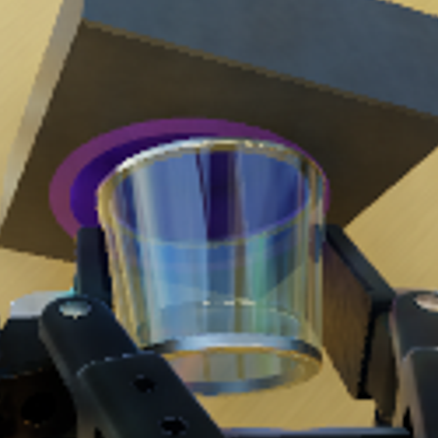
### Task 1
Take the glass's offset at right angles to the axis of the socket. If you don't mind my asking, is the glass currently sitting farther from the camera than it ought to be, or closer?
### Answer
closer

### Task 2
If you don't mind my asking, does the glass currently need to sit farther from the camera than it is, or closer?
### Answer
farther

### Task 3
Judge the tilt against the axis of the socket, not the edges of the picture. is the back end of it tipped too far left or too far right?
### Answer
right

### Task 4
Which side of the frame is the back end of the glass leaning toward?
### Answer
Right

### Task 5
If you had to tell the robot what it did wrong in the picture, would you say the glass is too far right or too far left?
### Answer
I'd say it's too far right.

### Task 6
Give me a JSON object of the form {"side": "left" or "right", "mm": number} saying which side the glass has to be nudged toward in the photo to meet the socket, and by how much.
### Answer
{"side": "left", "mm": 4.8}

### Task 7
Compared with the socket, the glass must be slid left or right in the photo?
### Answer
Left

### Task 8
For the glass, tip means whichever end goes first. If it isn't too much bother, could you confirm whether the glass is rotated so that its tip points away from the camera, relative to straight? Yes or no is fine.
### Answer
No

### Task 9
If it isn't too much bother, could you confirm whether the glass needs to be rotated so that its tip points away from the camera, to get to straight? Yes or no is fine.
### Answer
Yes
